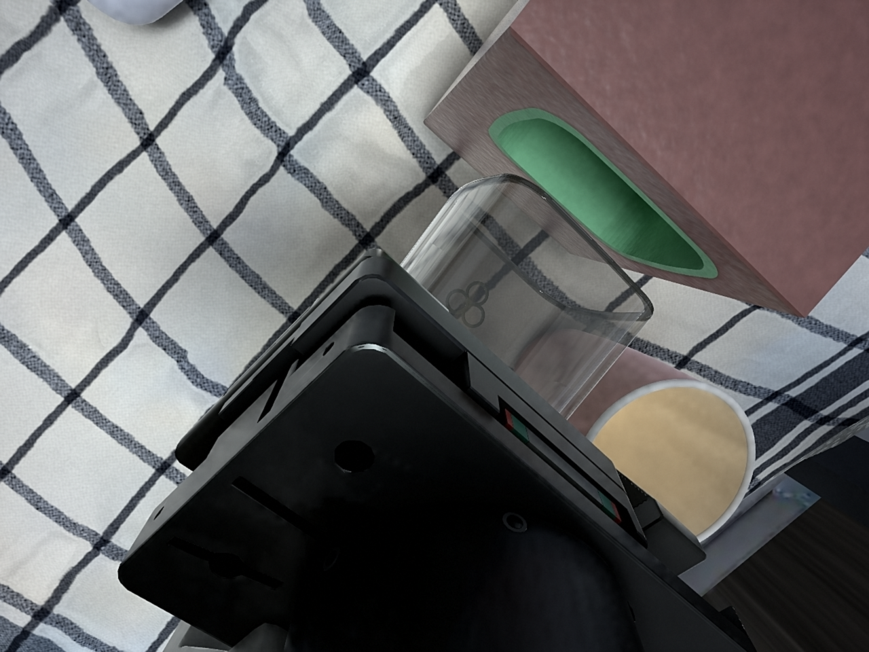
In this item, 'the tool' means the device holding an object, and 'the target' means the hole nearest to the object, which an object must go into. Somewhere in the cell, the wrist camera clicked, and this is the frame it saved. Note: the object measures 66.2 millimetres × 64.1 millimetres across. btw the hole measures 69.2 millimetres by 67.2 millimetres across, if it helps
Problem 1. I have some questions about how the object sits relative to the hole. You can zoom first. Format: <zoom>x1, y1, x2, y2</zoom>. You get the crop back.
<zoom>420, 0, 820, 400</zoom>
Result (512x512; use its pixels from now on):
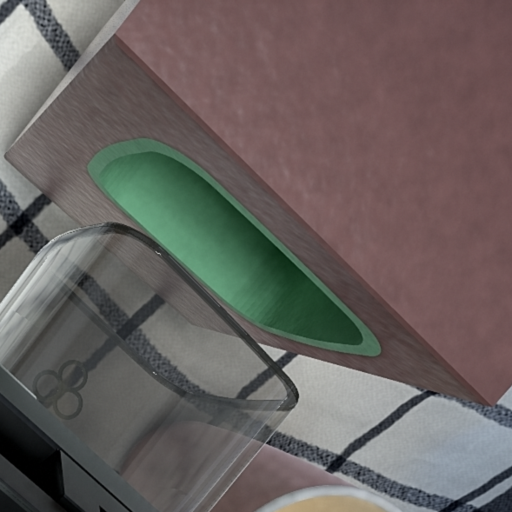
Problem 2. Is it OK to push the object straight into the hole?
No. Tilt the object's tail end 12° away from the viewer, pivoting on its leading end. Roll it 3° anticlockwise, as seen from its tail end. Then guide it straight in.
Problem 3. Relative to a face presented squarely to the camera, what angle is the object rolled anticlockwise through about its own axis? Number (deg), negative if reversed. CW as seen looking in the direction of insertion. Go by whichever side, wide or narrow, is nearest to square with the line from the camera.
-21
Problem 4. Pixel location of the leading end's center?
[158, 322]
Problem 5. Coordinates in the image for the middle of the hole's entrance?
[217, 252]
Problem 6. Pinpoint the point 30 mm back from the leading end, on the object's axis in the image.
[86, 414]
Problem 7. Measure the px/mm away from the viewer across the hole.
1.0
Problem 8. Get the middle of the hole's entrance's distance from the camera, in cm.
19.0 cm
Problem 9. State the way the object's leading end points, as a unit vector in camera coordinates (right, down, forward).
[0.61, -0.78, 0.12]
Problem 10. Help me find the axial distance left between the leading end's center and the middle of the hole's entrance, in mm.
23 mm
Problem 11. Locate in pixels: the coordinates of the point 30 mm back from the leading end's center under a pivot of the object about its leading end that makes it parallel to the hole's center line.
[82, 413]
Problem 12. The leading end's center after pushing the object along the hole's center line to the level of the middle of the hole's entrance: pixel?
[216, 251]
